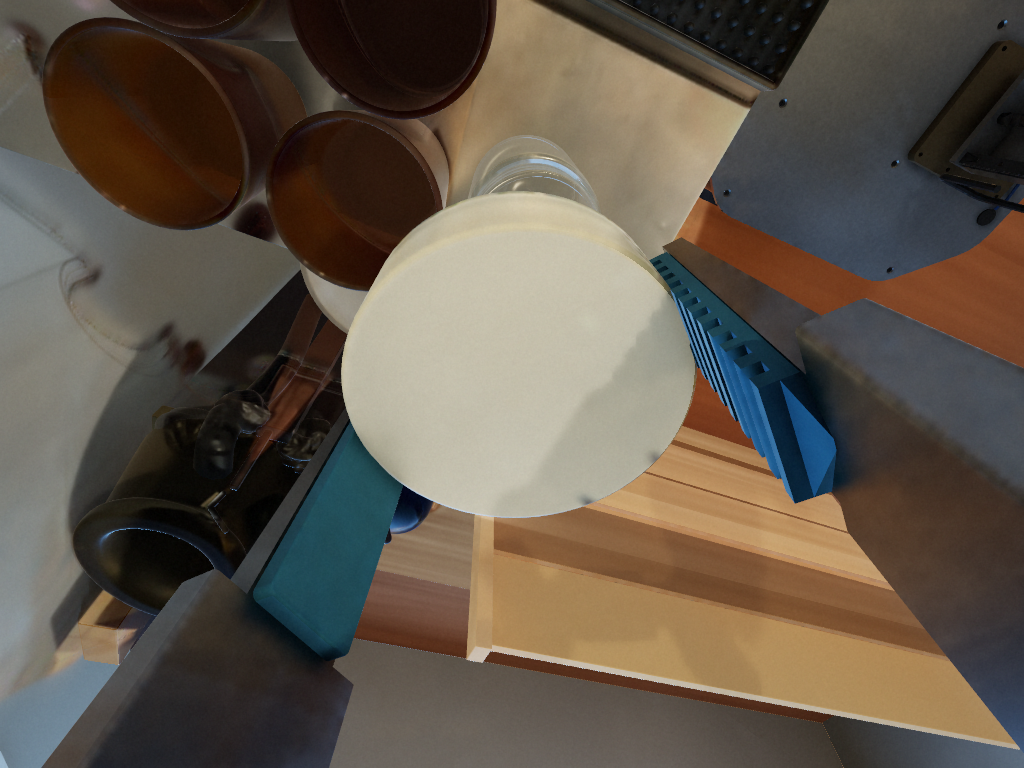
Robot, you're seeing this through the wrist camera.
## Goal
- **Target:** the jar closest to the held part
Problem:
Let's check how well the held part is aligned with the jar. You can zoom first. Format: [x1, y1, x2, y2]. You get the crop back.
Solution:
[270, 0, 780, 510]
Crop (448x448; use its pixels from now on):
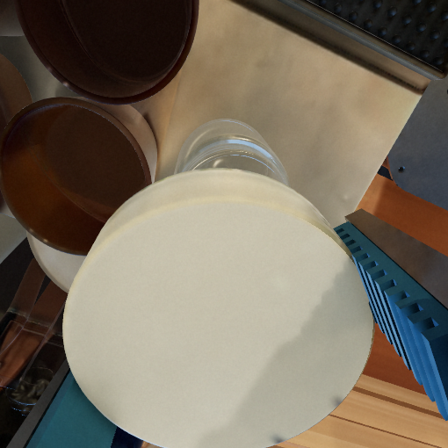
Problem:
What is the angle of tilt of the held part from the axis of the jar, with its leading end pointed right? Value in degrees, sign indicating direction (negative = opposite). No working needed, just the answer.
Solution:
0
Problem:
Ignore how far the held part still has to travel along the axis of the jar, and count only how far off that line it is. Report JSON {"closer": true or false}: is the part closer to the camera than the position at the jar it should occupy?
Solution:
{"closer": true}
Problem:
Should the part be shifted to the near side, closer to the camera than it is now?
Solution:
No
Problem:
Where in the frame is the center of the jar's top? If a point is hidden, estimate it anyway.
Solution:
x=232, y=214
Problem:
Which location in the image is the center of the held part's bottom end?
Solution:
x=216, y=302
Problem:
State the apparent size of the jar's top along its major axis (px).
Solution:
121 px
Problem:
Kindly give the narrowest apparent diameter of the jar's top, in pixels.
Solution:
115 px
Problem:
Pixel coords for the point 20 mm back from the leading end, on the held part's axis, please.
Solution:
x=219, y=352
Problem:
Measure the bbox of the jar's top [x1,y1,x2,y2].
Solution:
[173, 150, 291, 269]
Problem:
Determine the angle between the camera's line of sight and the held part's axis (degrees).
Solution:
29°
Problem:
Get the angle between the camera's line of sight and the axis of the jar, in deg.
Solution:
18°
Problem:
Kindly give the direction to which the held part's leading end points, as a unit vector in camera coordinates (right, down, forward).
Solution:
[-0.03, -0.56, 0.83]
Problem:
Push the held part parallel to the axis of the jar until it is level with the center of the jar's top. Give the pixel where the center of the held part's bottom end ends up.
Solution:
x=209, y=188
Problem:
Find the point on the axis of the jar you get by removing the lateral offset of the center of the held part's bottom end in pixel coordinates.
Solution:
x=258, y=343
